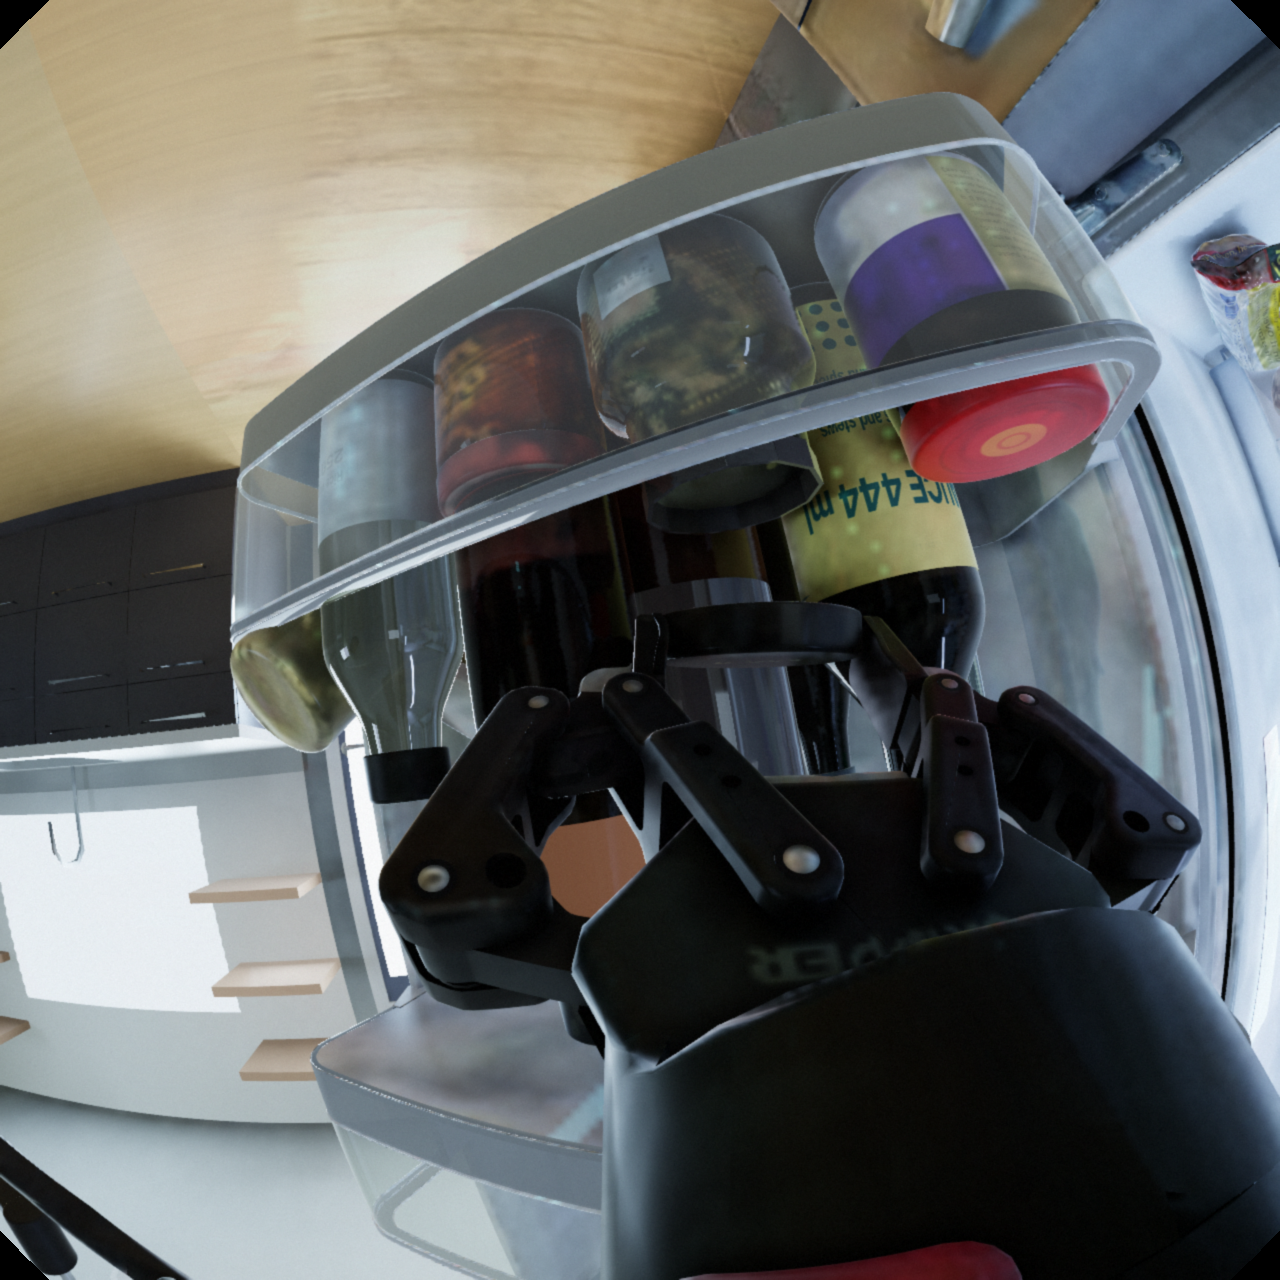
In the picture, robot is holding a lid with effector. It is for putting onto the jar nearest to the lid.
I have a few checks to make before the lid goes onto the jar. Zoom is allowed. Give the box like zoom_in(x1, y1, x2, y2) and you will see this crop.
zoom_in(550, 390, 930, 770)
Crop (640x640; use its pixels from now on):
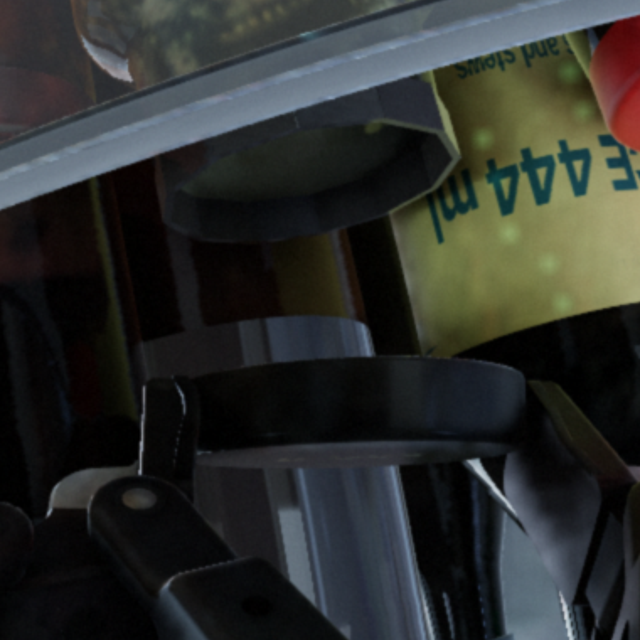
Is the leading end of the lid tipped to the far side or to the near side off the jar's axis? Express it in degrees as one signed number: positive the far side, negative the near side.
-1
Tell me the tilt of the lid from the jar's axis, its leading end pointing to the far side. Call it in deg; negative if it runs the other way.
-1
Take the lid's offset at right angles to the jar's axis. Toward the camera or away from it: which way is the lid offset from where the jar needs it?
Away
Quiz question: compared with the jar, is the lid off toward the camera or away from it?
Away from it
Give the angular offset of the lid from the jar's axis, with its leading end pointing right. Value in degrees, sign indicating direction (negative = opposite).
9
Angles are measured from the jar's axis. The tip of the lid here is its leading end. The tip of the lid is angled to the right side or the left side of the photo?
It is angled to the right side.
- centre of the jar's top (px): (311, 190)
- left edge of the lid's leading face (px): (178, 393)
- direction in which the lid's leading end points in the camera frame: [-0.01, -0.99, 0.11]
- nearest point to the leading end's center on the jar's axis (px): (351, 380)
